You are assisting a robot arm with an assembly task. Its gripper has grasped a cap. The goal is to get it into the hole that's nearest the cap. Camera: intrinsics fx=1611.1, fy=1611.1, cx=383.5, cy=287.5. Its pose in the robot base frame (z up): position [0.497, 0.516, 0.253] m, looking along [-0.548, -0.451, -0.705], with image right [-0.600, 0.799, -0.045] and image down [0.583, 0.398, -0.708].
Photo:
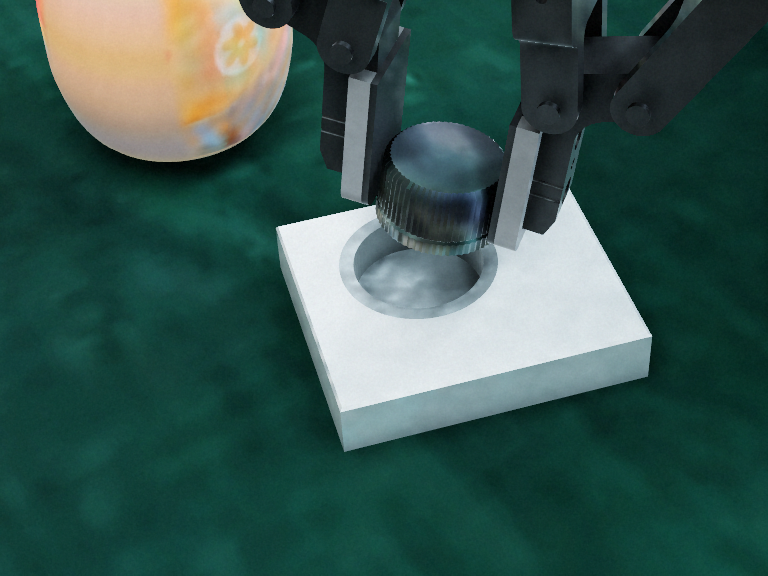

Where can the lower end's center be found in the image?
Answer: [438, 213]
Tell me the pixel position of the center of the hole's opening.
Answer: [418, 261]
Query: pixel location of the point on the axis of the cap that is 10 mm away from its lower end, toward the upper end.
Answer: [444, 180]
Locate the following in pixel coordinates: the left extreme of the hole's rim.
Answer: [353, 264]
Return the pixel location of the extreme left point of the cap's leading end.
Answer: [375, 208]
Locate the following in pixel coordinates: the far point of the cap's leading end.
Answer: [436, 174]
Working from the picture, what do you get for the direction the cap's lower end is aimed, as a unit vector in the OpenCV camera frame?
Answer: [-0.10, 0.74, 0.67]
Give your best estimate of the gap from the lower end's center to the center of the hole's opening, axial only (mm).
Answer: 10 mm
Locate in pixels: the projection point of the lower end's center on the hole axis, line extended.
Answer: [417, 231]
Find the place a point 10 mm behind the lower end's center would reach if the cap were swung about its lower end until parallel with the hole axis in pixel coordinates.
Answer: [437, 181]
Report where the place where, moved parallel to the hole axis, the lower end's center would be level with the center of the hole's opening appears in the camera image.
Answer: [439, 244]
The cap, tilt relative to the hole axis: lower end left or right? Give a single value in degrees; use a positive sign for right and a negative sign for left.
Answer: -8
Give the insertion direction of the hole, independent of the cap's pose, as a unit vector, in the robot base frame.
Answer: [0.00, 0.00, -1.00]
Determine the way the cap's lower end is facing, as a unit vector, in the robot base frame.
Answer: [0.12, -0.09, -0.99]
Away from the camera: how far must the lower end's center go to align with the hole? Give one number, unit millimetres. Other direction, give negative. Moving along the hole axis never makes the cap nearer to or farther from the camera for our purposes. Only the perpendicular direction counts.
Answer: -6
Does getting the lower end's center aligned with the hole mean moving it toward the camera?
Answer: Yes
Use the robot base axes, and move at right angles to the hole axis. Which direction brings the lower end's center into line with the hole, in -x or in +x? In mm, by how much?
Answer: +x, 8 mm
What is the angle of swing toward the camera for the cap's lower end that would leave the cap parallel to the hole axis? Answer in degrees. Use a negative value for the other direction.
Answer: -3
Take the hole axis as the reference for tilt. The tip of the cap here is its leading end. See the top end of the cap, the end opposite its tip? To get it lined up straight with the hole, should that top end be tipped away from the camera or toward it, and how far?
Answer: Toward the camera, 3 degrees.
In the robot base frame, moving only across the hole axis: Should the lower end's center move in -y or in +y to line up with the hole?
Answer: -y
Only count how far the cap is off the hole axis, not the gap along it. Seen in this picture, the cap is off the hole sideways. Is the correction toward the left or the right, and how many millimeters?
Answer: Toward the left, 5 mm
